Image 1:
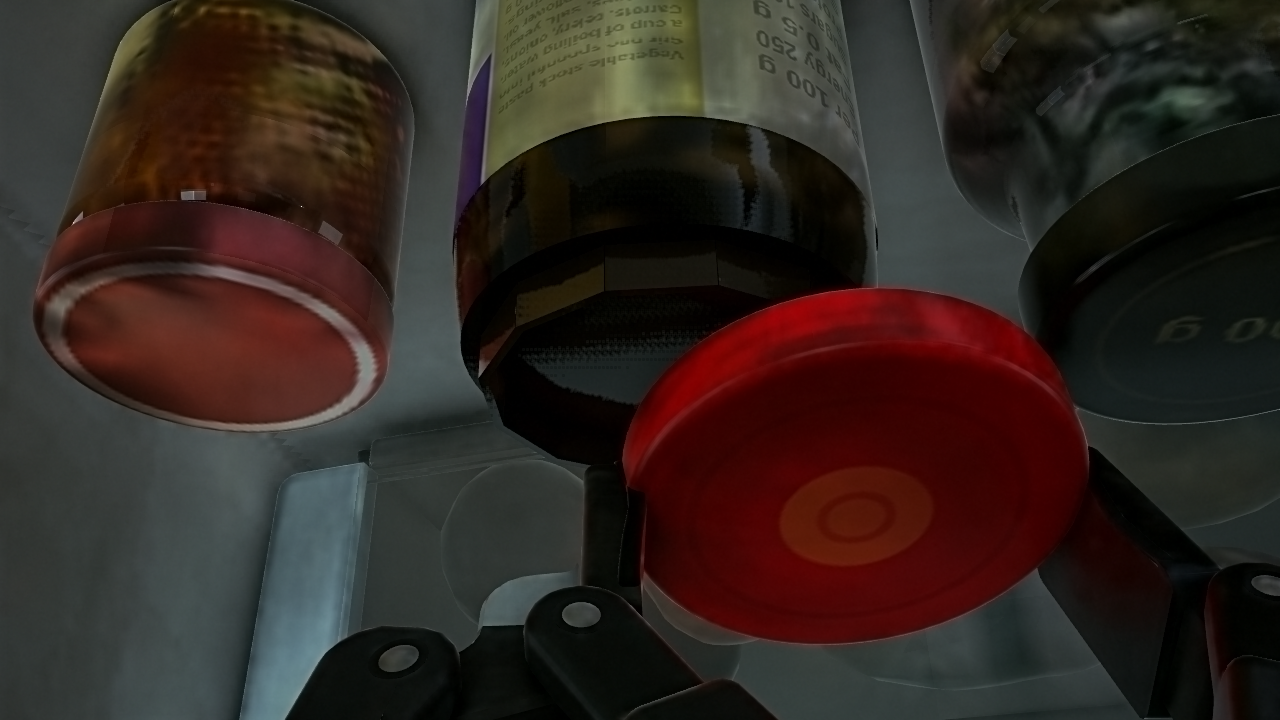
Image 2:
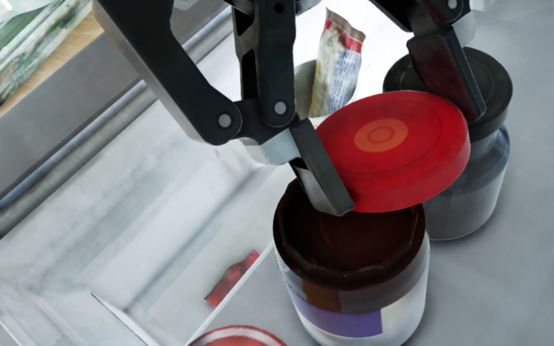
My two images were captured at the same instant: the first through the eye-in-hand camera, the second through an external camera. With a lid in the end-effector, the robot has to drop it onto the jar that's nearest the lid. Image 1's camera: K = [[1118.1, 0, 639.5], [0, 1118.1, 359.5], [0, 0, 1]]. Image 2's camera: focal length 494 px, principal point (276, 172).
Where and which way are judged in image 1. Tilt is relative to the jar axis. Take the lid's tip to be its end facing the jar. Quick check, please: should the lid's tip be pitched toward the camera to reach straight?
Yes

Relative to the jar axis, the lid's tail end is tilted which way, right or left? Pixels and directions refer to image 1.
right
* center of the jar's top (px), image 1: (668, 395)
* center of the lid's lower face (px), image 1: (842, 459)
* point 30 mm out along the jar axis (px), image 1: (676, 583)
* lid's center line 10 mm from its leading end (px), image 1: (854, 512)
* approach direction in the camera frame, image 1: [-0.02, -0.85, 0.53]
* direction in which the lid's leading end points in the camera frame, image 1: [-0.03, -0.67, 0.74]
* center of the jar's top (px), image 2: (345, 210)
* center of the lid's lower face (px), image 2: (386, 156)
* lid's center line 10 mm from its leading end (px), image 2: (381, 136)
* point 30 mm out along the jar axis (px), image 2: (338, 166)
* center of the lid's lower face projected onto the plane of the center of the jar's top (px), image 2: (386, 174)
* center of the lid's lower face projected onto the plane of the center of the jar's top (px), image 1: (833, 385)

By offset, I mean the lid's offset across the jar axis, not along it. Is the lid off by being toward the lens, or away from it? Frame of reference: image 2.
Away from the lens, 17.0 mm.

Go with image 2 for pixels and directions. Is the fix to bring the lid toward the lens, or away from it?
Toward the lens, 17.0 mm.
